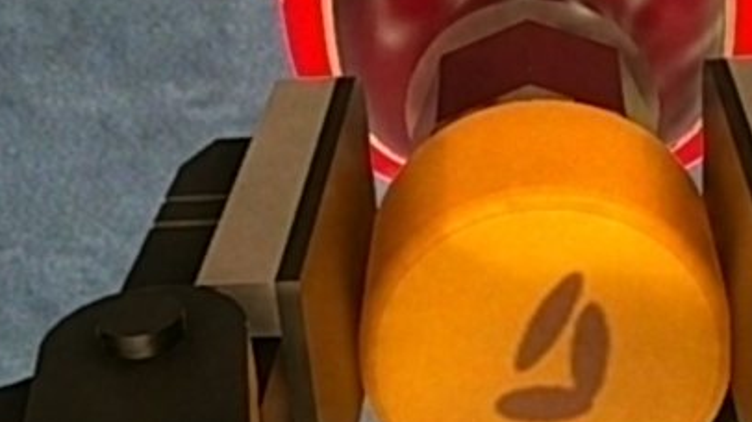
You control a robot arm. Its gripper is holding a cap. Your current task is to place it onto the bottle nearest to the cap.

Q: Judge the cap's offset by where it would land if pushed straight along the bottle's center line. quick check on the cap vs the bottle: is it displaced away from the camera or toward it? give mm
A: toward the camera, 2.1 mm
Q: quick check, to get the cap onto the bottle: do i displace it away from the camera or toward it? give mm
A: away from the camera, 2.1 mm
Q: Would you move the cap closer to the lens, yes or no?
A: No
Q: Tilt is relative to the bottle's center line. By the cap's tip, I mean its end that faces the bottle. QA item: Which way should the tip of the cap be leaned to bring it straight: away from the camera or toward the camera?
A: The tip should be leaned 6° toward the camera.
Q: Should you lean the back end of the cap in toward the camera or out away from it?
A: away
